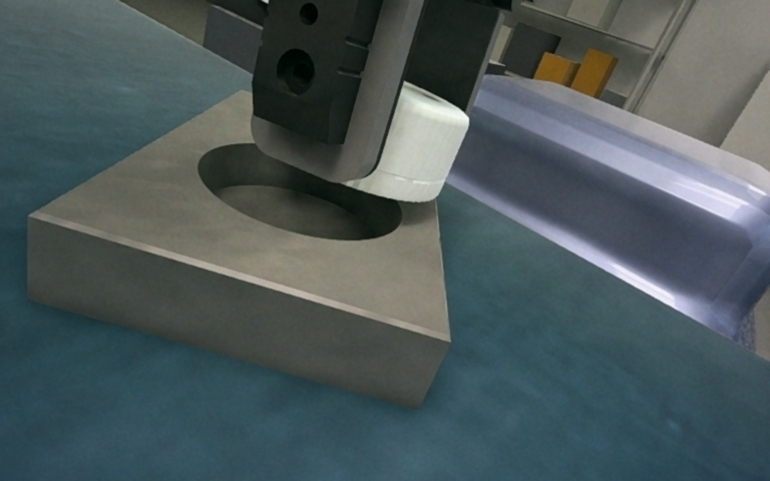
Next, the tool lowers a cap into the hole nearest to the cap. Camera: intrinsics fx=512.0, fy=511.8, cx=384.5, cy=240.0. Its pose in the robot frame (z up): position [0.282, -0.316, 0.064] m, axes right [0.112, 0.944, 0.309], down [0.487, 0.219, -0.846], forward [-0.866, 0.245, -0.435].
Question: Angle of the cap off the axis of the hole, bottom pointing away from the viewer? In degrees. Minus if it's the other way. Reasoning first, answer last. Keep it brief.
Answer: If it were straight, the cap would be seen about 72° from end-on
It's seen about 76° from end-on
Its top leans 76 - 72 = 4° away from the viewer, so its bottom points toward the viewer
Answer: -4
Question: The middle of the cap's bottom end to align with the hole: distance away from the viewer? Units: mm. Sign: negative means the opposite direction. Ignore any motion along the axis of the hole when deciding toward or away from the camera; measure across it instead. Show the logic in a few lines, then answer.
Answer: Bottom at [350, 158], hole at [305, 185]
Gap along the axis ≈ 5.8 mm
Pushed straight in, it lands at [342, 182]
Its miss has a component of 14.1 px away from the viewer
Scale that way ≈ 1.77 px/mm
Offset = 14.1 / 1.77 = 8.0 mm
Answer: -8.0
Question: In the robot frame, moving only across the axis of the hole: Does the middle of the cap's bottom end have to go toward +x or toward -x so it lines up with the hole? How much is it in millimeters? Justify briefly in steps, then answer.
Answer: Move to the right ≈ -7.3 mm, along [0.12, 0.99, 0.00]
Move away from the viewer ≈ -8.0 mm, along [-0.99, 0.12, 0.00]
x: -7.3 × 0.12 + -8.0 × -0.99 = 7.0 mm
Answer: +x, 7.0 mm
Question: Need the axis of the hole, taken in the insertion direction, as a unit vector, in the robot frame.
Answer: [0.00, 0.00, -1.00]
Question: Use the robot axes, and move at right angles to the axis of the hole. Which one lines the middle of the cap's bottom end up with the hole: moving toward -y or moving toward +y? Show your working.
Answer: Move to the right ≈ -7.3 mm, along [0.12, 0.99, 0.00]
Move away from the viewer ≈ -8.0 mm, along [-0.99, 0.12, 0.00]
y: -7.3 × 0.99 + -8.0 × 0.12 = -8.2 mm
Answer: -y
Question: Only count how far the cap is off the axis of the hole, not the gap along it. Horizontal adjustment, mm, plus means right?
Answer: -7.3 mm
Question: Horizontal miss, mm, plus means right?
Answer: 7.3 mm
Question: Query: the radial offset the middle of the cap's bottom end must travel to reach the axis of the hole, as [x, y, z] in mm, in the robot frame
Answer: [7.1, -8.2, 0.0]
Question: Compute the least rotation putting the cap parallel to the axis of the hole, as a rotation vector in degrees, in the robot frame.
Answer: [4, 4, 0]
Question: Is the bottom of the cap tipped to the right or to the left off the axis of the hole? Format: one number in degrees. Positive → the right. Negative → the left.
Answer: -4
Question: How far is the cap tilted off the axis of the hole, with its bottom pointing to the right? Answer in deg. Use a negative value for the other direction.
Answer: -4
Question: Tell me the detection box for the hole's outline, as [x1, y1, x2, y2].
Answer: [197, 143, 402, 240]
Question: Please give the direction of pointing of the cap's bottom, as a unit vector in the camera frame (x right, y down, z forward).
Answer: [-0.37, 0.86, 0.35]
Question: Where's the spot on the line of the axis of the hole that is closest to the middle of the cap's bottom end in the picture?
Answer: [312, 159]
